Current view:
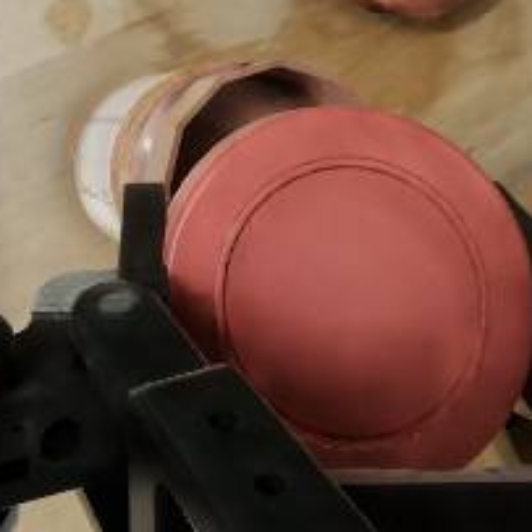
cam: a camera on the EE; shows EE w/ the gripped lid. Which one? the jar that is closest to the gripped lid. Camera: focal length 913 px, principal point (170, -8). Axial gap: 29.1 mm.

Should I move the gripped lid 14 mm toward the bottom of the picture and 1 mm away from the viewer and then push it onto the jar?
Not yet. That move goes the wrong way. Swing the gripped lid's back end 13.6 degrees away from the viewer, pivoting on its leading end. Move the gripped lid 14 mm toward the top of the picture and 1 mm away from the viewer. Then push it straight on.
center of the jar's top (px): (284, 185)
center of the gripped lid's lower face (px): (325, 281)
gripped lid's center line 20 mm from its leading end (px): (352, 296)
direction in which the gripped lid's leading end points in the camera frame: [-0.03, 0.20, 0.98]
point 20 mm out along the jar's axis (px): (327, 192)
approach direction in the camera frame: [-0.26, 0.14, 0.95]
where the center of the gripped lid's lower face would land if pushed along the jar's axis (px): (261, 257)
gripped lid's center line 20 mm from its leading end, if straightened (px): (384, 303)
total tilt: 13.6 degrees
